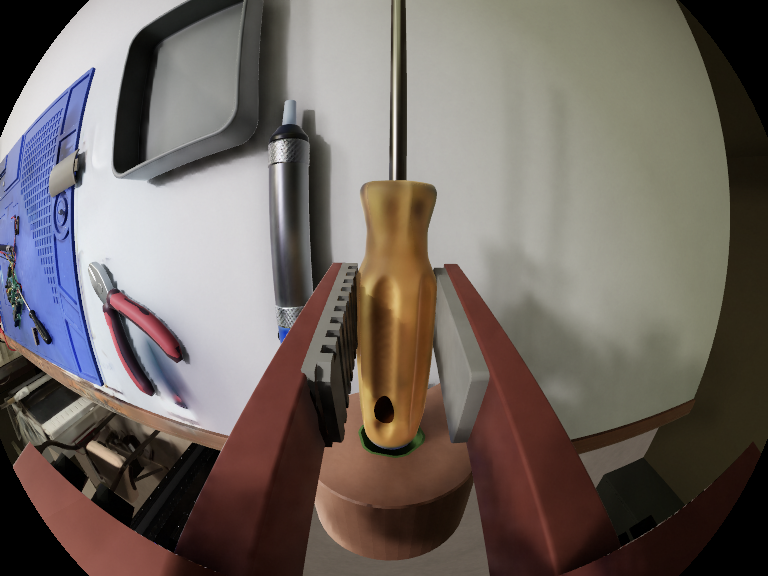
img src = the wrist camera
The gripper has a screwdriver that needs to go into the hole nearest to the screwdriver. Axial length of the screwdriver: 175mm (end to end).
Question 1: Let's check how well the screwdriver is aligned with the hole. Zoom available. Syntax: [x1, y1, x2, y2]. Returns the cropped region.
[190, 160, 550, 520]
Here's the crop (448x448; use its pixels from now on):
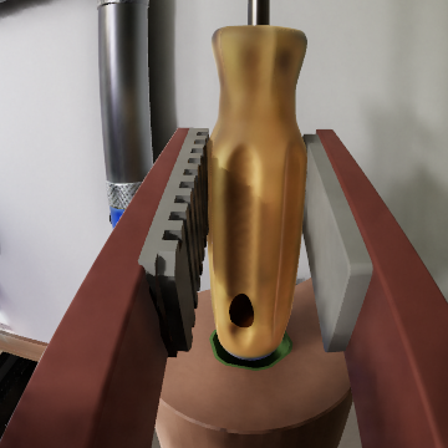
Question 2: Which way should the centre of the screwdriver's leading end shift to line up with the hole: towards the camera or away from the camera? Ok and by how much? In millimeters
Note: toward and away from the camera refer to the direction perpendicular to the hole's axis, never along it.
5.8 mm away
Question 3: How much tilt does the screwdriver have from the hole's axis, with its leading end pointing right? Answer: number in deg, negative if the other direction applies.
-1
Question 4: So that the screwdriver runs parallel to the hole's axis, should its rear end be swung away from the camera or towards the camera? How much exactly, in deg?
3° away
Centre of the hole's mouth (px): (250, 341)
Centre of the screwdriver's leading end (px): (249, 345)
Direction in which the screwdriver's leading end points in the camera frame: [-0.01, 0.97, 0.26]
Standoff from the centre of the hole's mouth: 3.6 mm
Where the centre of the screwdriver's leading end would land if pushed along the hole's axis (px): (249, 355)
